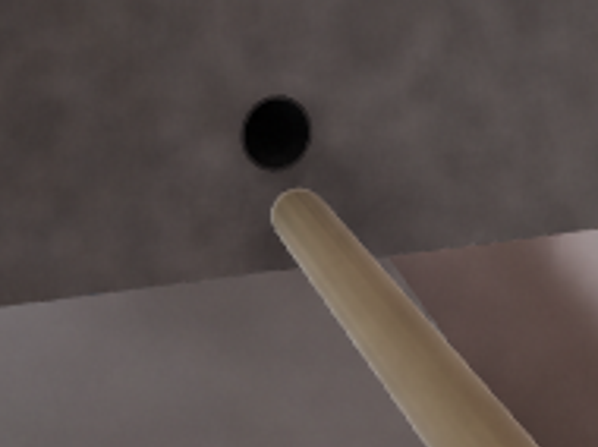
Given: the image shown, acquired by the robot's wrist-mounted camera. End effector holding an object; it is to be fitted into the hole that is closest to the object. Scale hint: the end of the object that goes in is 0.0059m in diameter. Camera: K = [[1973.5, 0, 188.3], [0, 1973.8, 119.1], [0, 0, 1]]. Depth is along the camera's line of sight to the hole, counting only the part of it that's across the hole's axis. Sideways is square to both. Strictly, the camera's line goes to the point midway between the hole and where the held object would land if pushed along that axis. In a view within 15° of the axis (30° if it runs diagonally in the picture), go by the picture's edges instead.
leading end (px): (294,210)
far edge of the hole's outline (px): (305,146)
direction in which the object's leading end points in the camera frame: [-0.19, -0.26, 0.95]
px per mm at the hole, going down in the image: 9.3
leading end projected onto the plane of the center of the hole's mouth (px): (252,190)
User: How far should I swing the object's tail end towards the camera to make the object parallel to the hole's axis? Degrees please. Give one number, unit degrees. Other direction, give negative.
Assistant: -6
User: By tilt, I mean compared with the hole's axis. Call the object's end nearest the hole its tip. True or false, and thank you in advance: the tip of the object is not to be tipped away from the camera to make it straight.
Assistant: True
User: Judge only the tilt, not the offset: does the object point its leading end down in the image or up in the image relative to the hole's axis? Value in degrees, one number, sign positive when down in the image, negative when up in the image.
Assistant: -10
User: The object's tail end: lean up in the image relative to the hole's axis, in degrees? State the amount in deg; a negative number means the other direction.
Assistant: -10
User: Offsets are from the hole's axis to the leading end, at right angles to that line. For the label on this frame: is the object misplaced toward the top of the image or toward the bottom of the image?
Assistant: Bottom
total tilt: 11°
